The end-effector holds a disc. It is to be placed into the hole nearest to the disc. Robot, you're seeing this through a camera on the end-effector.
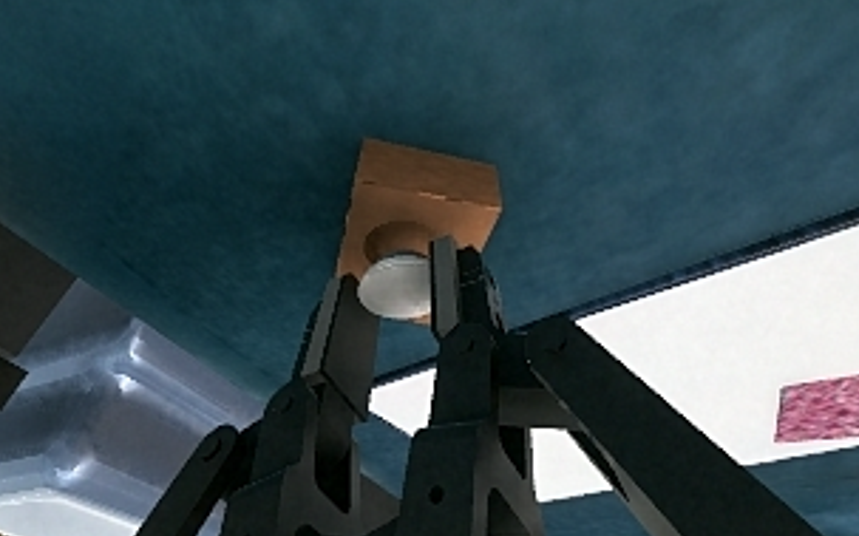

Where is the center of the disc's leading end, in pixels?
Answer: (403, 269)
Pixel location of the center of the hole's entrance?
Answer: (404, 250)
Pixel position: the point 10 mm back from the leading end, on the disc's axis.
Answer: (405, 296)
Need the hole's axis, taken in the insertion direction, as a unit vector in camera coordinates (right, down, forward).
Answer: [0.04, -0.62, 0.78]
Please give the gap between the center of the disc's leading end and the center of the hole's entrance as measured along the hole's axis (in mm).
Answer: 15 mm
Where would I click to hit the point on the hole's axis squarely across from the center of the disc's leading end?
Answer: (402, 285)
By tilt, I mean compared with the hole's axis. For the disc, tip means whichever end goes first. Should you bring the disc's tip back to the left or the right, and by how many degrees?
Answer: The right, 7°
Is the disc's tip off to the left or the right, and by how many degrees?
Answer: The left, 7°
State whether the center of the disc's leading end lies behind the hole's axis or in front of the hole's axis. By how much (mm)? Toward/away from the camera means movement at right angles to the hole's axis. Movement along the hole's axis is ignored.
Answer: In front, 8 mm
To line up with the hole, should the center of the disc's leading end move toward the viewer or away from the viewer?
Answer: Away
